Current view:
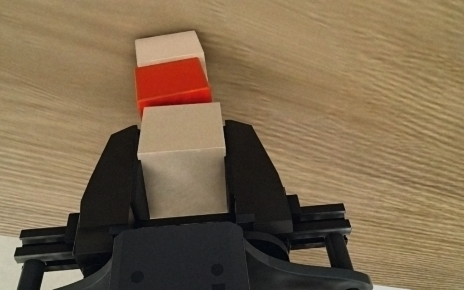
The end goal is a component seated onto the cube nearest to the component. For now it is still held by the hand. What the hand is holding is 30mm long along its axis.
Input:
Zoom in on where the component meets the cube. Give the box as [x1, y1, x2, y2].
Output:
[110, 40, 260, 190]
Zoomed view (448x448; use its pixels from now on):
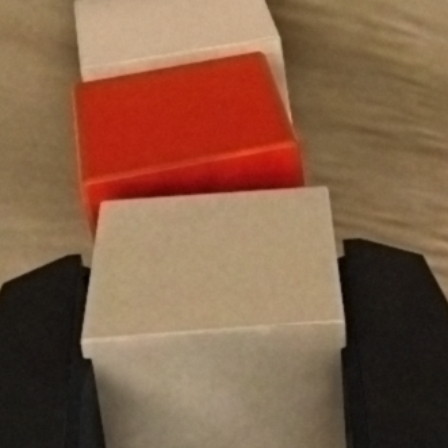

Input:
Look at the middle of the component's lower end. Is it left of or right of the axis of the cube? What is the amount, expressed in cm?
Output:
Right, 0.14 cm

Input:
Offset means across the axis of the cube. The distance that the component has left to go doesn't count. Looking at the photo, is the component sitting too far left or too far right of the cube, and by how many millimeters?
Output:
Too far right, 1.4 mm

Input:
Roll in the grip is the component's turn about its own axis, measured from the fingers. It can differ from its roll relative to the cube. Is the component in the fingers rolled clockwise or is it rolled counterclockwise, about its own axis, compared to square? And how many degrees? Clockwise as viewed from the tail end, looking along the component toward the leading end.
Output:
0 degrees

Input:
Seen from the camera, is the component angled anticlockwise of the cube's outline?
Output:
No

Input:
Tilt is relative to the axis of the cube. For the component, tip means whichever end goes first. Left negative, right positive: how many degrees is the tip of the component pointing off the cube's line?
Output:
7°

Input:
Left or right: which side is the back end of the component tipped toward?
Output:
Left

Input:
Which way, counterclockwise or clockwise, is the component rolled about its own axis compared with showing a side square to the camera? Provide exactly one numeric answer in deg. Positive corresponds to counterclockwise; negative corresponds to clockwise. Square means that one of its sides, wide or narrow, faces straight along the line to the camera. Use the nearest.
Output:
5

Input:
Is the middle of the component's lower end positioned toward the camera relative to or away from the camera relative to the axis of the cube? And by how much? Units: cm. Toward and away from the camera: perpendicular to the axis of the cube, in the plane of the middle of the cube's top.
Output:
Away, 0.20 cm

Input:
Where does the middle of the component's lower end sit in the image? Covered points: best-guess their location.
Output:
[224, 286]

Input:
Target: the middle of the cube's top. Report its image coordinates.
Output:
[206, 251]

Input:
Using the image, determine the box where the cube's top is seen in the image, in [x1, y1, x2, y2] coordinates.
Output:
[75, 140, 324, 354]

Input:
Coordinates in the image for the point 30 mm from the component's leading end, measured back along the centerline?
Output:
[225, 433]

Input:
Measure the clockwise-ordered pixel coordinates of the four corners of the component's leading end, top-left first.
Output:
[100, 198], [327, 183], [336, 365], [130, 380]

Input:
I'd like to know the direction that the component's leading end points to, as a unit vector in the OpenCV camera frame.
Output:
[-0.09, -0.58, 0.81]

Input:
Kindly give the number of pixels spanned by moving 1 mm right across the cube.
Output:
7.3

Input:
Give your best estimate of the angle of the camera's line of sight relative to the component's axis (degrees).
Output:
35 degrees

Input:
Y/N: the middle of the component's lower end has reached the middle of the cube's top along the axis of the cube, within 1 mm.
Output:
No

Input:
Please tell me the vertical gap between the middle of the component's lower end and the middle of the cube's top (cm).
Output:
0.62 cm

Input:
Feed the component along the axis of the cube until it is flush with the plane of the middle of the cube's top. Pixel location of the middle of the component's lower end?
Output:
[219, 261]

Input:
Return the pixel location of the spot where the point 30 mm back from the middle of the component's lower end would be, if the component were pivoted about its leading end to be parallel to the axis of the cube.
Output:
[255, 429]
